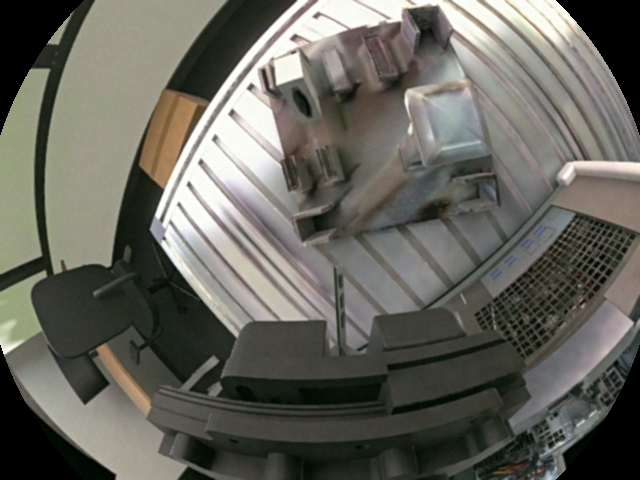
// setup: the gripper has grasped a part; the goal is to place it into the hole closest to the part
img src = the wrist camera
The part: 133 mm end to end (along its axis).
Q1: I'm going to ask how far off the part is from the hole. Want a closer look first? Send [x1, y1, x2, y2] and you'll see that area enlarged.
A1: [160, 10, 530, 380]
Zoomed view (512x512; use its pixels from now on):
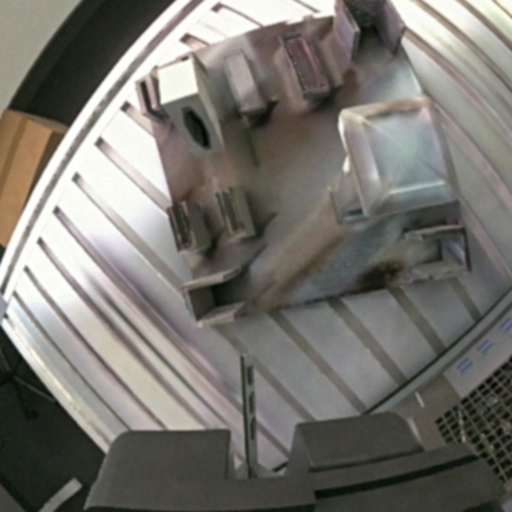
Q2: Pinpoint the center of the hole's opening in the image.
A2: [197, 130]
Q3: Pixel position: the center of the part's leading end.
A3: [246, 353]
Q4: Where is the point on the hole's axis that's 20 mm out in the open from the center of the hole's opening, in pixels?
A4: [202, 155]
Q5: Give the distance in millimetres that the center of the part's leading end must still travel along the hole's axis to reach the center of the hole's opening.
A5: 131.0 mm
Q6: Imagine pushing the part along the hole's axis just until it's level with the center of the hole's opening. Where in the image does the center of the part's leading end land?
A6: [209, 135]
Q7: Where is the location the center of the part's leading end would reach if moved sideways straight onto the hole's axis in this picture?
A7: [234, 355]
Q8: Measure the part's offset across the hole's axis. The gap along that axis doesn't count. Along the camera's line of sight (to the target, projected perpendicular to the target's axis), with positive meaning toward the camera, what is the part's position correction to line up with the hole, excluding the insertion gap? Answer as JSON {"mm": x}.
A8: {"mm": 7.7}
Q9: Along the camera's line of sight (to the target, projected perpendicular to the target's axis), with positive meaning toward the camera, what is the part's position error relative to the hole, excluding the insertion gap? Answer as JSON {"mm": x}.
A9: {"mm": -7.7}
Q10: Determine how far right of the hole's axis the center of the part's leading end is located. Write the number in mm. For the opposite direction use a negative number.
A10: 6.0
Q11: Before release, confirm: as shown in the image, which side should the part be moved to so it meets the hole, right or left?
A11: Left
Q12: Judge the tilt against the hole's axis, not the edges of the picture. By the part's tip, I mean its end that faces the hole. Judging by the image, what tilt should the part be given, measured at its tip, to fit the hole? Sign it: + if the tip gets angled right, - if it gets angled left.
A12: -5.5°
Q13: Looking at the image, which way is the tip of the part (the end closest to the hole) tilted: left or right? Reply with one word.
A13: right
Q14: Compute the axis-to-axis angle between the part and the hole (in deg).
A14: 6.3 degrees
